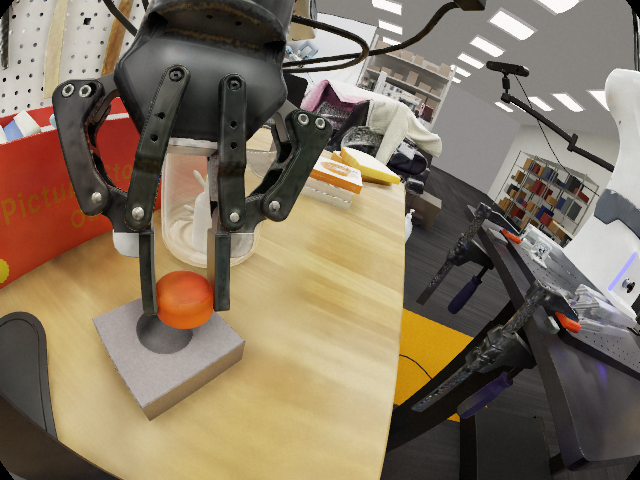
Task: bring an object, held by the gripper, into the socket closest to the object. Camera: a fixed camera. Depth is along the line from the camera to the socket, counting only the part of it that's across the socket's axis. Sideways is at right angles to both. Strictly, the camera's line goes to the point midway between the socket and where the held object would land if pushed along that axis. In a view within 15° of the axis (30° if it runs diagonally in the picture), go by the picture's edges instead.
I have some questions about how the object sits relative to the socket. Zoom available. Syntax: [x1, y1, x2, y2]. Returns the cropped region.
[90, 270, 250, 430]
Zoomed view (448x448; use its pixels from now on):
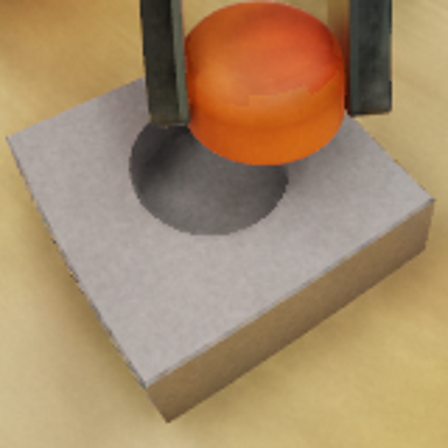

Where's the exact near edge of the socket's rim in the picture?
(215, 235)

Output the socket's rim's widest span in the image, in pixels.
160 px

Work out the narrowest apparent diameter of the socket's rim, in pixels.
135 px

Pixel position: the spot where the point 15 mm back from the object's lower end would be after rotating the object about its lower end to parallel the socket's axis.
(262, 45)

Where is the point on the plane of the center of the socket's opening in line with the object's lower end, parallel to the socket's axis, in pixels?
(266, 152)

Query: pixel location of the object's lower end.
(264, 105)

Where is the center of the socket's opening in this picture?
(208, 163)

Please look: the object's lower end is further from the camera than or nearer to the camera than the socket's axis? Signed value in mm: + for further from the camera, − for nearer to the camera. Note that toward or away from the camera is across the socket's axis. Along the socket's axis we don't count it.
1.9

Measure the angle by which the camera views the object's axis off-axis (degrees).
47 deg

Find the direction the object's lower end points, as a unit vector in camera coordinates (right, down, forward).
[-0.25, 0.87, 0.42]

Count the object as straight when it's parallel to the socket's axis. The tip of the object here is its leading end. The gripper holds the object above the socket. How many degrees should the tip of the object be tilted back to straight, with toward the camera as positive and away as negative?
-6°

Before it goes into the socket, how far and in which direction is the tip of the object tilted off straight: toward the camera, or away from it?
6° toward the camera

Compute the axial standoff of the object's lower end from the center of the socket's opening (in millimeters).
13.8 mm

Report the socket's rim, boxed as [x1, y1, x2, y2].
[129, 100, 289, 235]

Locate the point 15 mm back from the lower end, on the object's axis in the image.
(260, 38)
